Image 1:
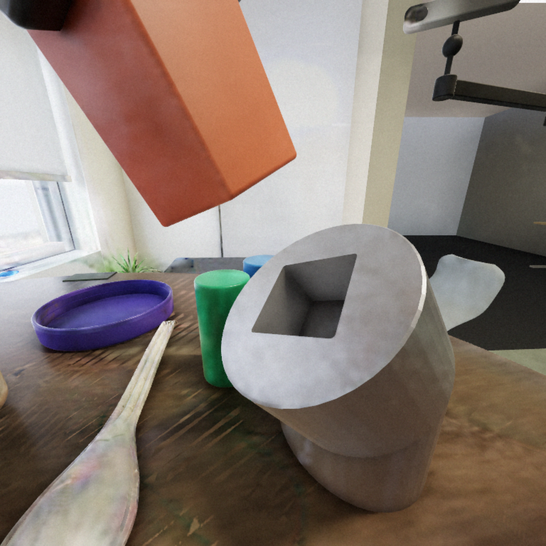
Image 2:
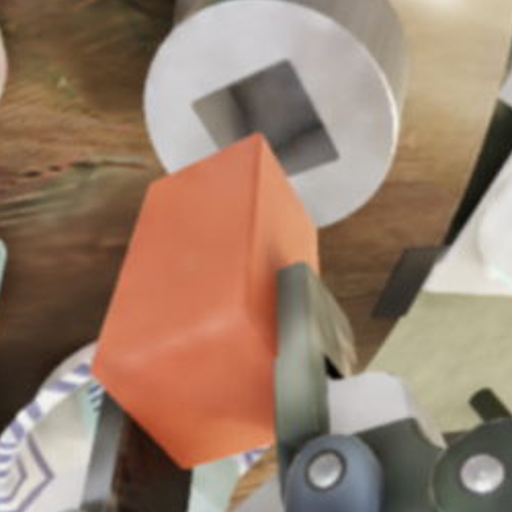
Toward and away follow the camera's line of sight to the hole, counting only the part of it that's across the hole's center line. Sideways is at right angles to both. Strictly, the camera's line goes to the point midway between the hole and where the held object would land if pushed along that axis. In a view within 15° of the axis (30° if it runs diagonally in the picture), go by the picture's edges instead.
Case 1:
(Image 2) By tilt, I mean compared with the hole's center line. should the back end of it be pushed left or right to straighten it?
left
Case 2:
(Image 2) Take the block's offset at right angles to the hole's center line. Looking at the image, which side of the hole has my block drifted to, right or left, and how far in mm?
Right, 1 mm
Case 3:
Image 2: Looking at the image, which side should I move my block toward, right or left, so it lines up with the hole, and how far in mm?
Left, 1 mm
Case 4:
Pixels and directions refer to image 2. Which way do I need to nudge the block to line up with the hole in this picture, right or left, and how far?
Left, 1 mm
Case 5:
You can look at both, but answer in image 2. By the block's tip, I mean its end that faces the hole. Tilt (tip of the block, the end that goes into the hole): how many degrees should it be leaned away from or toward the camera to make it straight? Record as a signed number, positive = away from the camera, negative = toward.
-8°
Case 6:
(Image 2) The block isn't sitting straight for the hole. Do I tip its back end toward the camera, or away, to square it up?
Away
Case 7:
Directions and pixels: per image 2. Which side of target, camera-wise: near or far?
Near.
